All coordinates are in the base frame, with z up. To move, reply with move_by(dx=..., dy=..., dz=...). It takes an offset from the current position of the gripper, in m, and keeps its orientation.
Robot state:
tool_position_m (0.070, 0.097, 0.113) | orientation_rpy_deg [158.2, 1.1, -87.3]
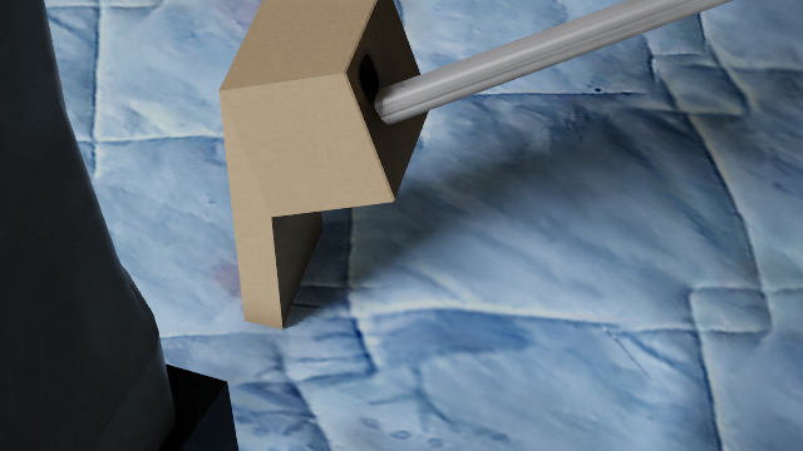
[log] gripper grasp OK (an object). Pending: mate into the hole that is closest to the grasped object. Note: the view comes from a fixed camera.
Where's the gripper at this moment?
(0.070, 0.097, 0.113)

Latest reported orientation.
[158.2, 1.1, -87.3]
